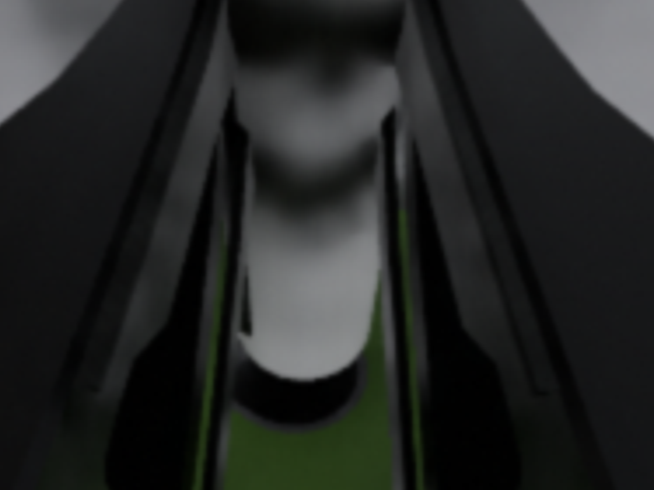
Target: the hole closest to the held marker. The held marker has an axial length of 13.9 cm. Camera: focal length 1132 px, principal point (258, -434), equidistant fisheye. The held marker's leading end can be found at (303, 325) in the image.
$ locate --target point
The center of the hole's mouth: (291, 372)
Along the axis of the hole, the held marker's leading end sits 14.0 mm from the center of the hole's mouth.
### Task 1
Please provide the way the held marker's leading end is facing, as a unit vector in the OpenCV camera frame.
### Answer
[0.02, 0.86, 0.50]

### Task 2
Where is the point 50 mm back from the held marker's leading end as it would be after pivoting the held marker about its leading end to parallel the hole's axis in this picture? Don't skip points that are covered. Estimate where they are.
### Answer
(307, 83)

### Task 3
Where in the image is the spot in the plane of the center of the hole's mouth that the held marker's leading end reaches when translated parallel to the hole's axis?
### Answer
(302, 372)

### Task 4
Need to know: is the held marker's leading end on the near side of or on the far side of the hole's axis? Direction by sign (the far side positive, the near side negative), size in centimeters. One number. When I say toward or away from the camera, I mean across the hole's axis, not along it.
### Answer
0.0

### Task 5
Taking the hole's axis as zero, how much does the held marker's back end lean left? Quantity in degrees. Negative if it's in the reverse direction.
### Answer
-0.1

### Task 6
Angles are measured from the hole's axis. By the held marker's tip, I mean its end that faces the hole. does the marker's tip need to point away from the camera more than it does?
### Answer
no
